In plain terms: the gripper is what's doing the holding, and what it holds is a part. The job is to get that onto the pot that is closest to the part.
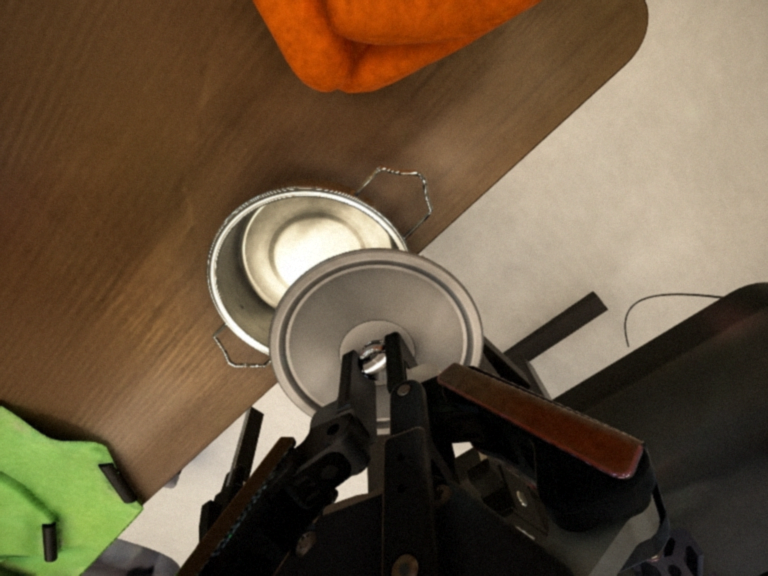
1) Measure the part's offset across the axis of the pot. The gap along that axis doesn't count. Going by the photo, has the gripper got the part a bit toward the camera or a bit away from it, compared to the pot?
A bit away from the camera, 16 mm.

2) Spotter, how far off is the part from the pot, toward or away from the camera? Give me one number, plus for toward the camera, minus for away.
-16 mm

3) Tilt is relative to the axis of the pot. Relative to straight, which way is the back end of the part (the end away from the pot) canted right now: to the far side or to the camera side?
Camera side

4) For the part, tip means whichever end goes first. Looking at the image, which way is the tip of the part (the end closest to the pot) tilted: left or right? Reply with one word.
right

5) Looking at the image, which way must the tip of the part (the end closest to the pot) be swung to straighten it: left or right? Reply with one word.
left

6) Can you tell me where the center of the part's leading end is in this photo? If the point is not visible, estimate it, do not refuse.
[375, 344]

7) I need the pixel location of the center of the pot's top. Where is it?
[313, 288]

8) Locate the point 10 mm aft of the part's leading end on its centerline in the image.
[375, 355]

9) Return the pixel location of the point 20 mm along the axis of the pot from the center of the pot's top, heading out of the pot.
[309, 311]

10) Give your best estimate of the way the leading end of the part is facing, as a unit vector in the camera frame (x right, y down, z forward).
[-0.04, -0.39, 0.92]

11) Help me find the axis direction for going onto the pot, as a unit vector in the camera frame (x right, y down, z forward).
[-0.06, -0.52, 0.85]

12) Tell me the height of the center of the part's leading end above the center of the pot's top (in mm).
22 mm

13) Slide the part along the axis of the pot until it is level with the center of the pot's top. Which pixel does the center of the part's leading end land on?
[373, 316]

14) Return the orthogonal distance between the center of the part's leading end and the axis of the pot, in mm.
34 mm
